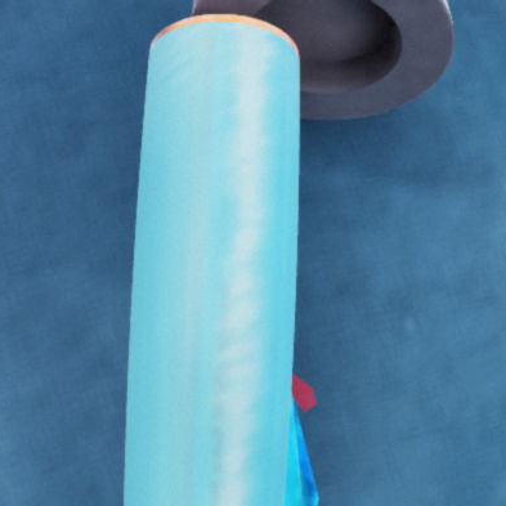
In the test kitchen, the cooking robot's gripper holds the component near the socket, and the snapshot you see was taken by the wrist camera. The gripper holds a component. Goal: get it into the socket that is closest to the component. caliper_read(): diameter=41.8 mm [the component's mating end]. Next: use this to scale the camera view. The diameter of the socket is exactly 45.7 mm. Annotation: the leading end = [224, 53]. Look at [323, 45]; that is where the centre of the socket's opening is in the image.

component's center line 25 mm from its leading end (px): [221, 126]
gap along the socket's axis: 0.68 cm
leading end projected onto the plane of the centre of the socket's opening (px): [225, 38]
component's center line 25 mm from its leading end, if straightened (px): [221, 117]
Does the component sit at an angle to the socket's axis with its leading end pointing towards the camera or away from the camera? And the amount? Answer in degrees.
12° towards
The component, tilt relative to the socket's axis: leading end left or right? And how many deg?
1° right
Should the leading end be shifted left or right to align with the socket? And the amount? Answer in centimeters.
2.81 cm right
